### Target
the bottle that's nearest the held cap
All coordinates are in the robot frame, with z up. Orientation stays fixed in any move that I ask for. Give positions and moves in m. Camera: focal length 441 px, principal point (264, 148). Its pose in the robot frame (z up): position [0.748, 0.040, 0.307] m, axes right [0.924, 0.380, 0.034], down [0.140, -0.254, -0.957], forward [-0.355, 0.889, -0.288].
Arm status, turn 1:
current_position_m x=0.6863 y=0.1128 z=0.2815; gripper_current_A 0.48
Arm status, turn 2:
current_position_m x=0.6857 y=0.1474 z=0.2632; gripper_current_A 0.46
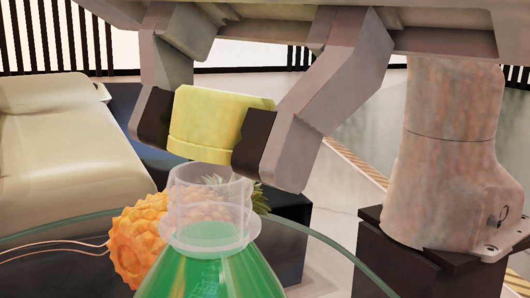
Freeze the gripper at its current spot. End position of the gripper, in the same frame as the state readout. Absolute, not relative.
x=0.6857 y=0.1474 z=0.2632
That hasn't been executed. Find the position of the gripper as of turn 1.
x=0.6863 y=0.1128 z=0.2815
